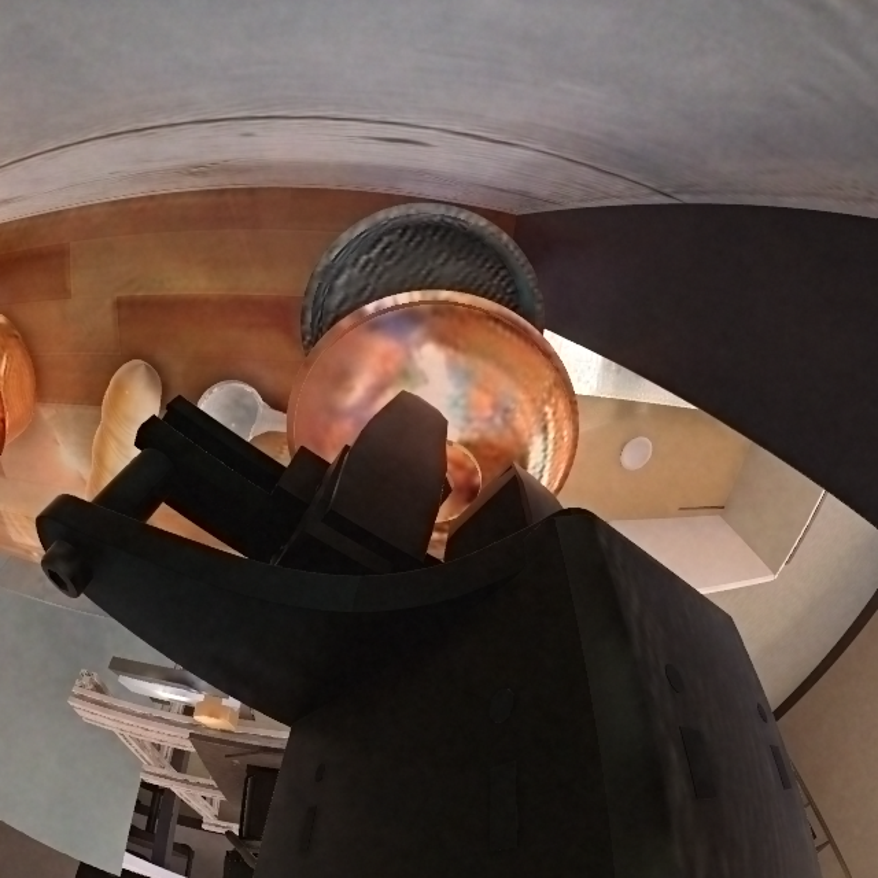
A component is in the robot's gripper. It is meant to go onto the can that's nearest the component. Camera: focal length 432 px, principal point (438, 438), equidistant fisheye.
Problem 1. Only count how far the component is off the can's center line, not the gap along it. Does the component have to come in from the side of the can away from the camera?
Yes
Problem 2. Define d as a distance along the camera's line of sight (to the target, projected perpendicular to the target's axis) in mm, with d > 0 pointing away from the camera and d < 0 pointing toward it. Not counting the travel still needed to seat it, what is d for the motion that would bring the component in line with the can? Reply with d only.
-30.5
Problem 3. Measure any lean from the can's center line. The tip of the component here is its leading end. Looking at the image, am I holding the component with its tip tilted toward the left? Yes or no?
No
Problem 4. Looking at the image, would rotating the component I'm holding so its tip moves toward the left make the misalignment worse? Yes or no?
No
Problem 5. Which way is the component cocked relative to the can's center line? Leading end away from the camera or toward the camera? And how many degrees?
4° away
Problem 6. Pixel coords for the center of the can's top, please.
(425, 328)
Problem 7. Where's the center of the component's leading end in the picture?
(433, 442)
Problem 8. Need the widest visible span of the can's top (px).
246
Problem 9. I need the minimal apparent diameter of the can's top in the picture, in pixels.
236
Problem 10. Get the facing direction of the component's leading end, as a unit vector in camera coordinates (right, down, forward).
[-0.03, -0.40, 0.91]
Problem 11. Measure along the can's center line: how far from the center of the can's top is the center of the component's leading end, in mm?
Hard to tell from nearly end-on: roughly 1 to 14 mm. A look from the side would help.
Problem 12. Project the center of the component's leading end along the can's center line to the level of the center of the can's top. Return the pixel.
(431, 433)
